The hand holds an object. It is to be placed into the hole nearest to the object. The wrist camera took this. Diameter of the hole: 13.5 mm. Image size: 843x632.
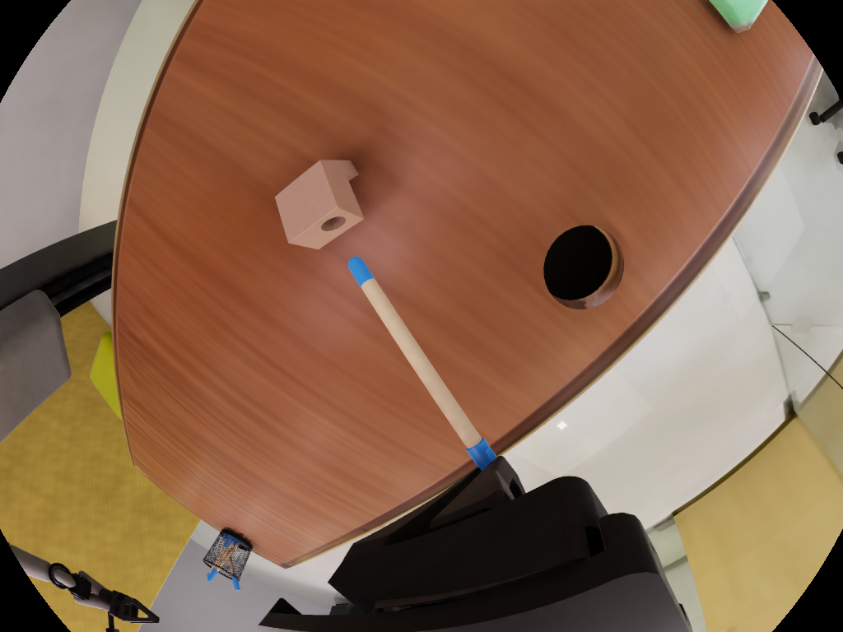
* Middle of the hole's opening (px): (333, 224)
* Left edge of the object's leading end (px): (347, 263)
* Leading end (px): (353, 260)

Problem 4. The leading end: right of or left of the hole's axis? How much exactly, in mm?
Right, 2.7 mm
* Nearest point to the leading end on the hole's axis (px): (348, 262)
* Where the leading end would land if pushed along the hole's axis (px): (338, 221)

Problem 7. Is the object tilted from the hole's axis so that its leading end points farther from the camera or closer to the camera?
Farther
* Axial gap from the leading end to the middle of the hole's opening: 22.9 mm
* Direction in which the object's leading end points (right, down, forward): [-0.55, -0.81, 0.18]
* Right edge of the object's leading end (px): (359, 256)

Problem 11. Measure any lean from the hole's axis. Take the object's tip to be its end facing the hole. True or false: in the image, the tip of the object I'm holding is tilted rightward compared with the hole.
False

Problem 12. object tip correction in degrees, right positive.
10
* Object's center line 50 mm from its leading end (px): (409, 346)
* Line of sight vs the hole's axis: 63 deg
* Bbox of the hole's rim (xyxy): [321, 216, 345, 231]
